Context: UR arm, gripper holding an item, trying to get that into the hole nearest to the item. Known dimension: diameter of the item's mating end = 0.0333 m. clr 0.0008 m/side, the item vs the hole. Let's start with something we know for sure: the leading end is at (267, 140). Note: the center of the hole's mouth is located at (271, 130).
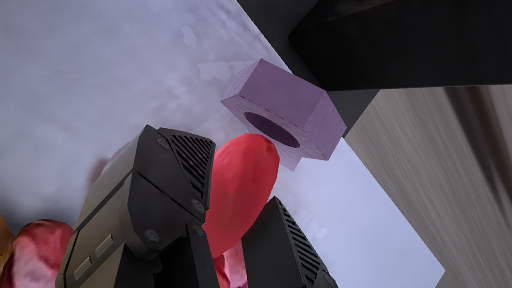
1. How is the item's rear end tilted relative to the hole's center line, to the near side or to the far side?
Near side

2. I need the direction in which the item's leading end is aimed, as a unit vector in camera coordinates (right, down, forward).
[0.59, -0.78, 0.22]

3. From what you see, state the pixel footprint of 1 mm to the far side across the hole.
0.4

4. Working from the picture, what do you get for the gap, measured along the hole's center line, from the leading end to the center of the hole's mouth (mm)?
5.8 mm

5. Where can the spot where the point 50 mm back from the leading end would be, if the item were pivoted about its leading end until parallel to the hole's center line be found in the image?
(216, 223)

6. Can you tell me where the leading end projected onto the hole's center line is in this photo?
(266, 139)

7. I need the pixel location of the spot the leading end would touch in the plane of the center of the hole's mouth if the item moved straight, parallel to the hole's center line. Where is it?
(272, 131)

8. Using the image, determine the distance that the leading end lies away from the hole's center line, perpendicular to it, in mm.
0.7 mm
